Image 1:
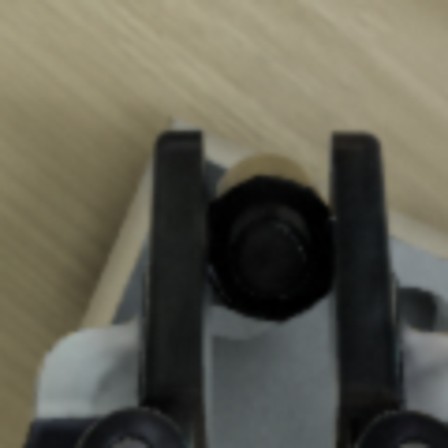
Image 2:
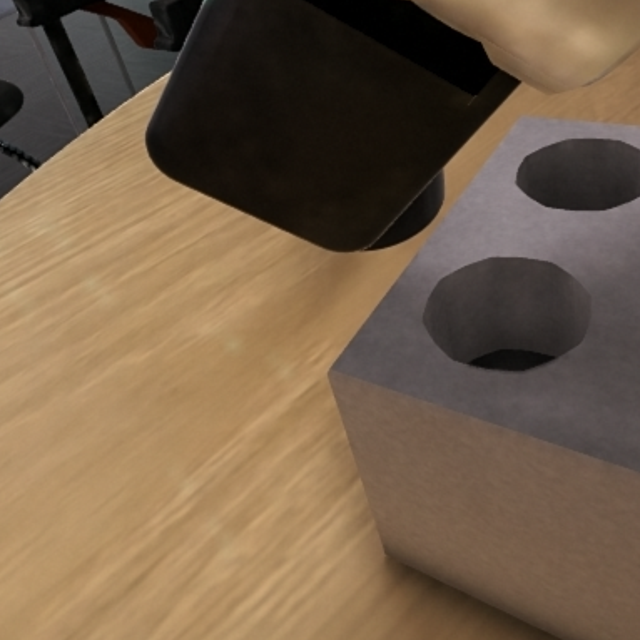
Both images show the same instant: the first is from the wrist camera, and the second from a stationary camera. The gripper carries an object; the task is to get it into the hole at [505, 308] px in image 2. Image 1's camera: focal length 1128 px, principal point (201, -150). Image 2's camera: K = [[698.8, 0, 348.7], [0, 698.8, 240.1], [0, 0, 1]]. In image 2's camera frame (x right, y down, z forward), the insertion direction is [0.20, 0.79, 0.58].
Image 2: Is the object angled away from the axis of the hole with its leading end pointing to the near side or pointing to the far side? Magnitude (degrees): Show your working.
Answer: Leading end at (372, 200)
10 mm back along its center line: (354, 127)
If it were straight, that would be at (355, 121)
The difference has a component of 5.9 px to the near side
At about 4.54 px/mm, that's 5.9 / 4.54 = 1.3 mm
Its back end leans asin(1.3 / 10) = 7° that way, so its leading end points to the far side
=> far side, 7°
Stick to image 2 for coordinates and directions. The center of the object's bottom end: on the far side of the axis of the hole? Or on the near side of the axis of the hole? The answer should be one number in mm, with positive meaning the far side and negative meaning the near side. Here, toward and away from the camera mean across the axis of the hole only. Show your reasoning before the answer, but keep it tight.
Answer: Image 2: leading end at (372, 200), hole at (505, 308)
Image 1: leading end at (267, 209), hole at (237, 276)
Let g be the gap along the axis, d the offset away from image 2's camera, and s the offset to the right in image 2
s ≈ -12.9 mm
In image 2 it looks 12.9 mm out along the axis: 0.73 g + 0.68 d + 0.07 s = 12.9
In image 1 it looks 7.9 mm across the axis (right is positive): 0.96 d - 0.26 s = 7.9
Solving: g = 14.5 mm, d = 4.7 mm
=> 4.7
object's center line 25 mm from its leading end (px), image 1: (270, 254)
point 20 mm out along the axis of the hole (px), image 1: (254, 315)
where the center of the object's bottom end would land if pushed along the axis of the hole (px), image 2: (393, 298)
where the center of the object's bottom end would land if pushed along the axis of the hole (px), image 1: (254, 189)
